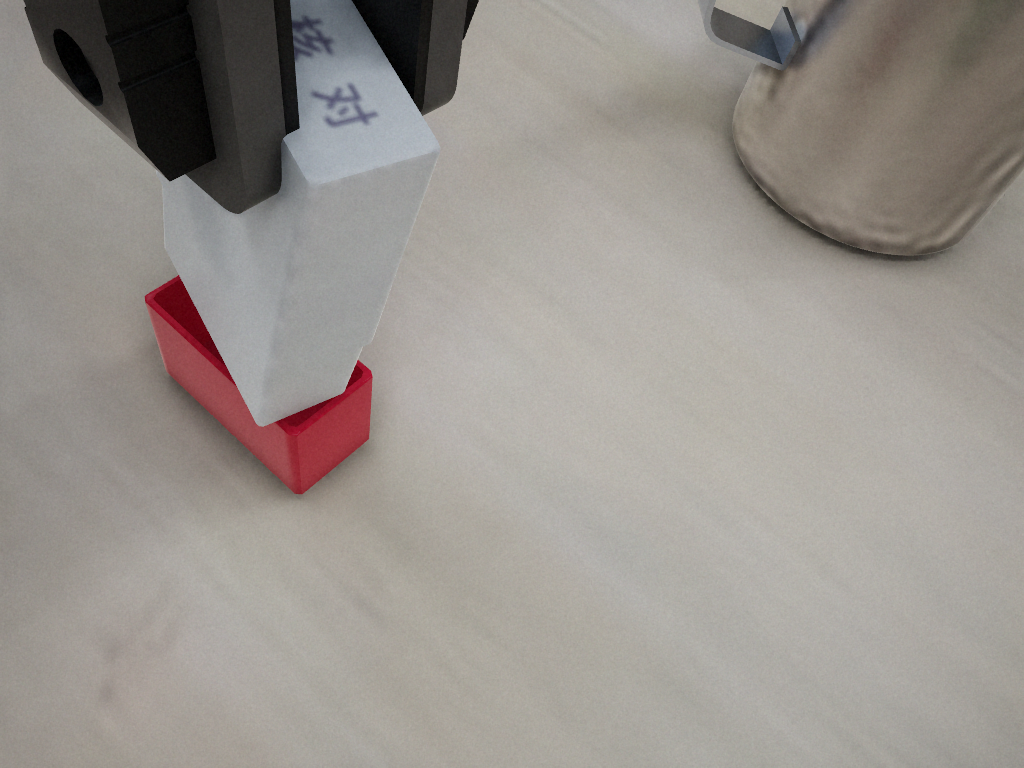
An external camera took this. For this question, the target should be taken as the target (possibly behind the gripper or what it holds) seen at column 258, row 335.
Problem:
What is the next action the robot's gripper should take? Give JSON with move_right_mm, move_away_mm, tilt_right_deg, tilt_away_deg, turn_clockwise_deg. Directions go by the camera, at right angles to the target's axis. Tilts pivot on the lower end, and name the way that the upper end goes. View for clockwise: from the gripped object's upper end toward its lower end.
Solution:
{"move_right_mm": 0.1, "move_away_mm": 0.3, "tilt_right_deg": -7, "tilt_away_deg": 11, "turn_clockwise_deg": -15}

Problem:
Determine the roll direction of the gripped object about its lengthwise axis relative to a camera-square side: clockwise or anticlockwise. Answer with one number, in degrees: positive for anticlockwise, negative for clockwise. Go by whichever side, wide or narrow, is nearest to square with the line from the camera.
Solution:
32.8

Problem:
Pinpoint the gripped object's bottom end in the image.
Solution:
(254, 317)

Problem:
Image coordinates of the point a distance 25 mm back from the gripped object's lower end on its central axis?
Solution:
(267, 233)

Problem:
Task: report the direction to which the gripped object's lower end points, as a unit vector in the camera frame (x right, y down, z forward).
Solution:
[-0.33, 0.39, 0.86]

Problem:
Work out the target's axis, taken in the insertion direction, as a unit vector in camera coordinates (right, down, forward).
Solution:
[-0.16, 0.54, 0.82]

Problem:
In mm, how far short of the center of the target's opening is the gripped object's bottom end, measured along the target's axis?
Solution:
5.2 mm

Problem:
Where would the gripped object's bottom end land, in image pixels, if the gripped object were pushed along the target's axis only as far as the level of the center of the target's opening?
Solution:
(257, 336)

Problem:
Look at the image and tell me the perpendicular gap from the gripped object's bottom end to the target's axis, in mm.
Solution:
0.3
